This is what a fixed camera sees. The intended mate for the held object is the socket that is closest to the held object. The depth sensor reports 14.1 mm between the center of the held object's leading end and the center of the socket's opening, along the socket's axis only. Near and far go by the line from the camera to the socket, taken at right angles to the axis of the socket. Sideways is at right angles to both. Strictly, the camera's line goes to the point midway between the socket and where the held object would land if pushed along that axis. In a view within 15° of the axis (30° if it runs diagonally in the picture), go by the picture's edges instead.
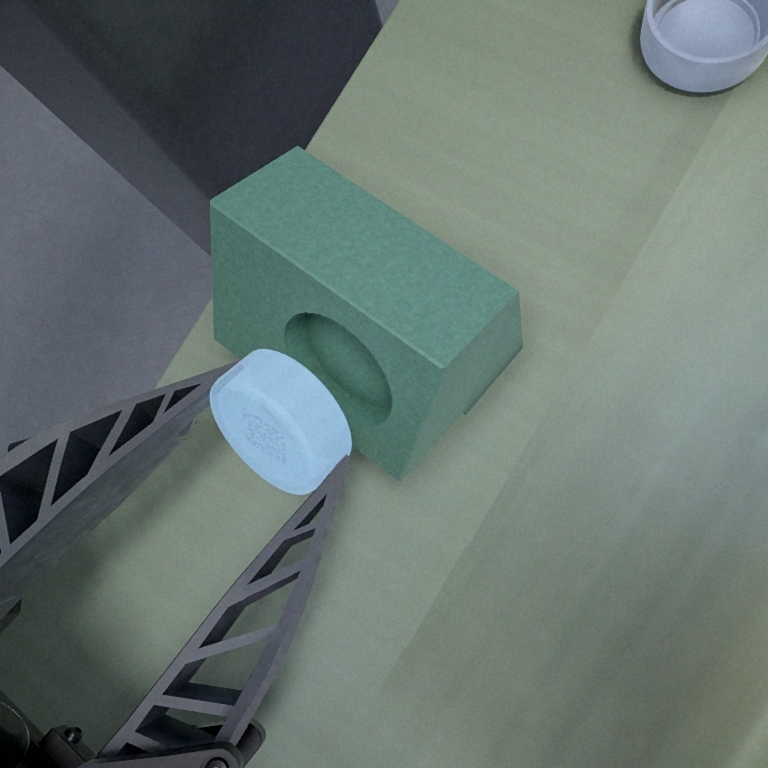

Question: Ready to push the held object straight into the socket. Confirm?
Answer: Yes. It's lined up and straight, so guide it straight in.
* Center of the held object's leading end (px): [297, 407]
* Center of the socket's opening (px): [336, 371]
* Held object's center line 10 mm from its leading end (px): [267, 434]
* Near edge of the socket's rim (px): [365, 345]
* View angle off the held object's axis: 62.6°
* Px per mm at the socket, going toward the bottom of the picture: 4.2
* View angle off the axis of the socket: 59.2°
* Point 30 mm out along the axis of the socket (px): [248, 451]
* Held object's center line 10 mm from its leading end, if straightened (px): [267, 434]
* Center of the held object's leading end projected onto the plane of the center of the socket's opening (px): [336, 372]
